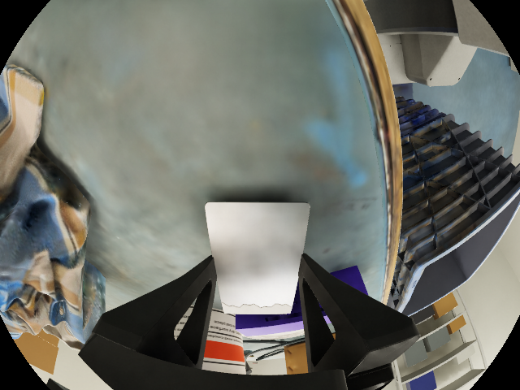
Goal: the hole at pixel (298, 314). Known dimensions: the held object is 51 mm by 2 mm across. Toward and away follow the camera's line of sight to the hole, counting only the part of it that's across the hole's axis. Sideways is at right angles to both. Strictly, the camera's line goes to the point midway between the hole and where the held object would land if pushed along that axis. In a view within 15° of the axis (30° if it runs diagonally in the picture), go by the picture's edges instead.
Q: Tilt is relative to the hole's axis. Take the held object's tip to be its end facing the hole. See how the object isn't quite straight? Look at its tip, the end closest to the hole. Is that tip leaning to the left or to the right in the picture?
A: Left
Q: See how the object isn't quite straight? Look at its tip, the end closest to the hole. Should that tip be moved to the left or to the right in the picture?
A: Right
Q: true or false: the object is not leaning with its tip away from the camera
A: true
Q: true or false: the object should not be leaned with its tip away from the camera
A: false
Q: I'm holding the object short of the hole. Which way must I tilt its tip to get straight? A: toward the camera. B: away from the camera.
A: B
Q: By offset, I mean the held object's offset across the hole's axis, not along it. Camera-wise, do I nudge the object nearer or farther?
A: nearer
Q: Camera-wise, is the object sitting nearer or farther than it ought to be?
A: farther
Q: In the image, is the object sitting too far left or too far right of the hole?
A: Left
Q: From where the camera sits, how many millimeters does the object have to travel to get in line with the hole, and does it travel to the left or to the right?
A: 26.6 mm, to the right
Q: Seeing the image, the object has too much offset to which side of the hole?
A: The left
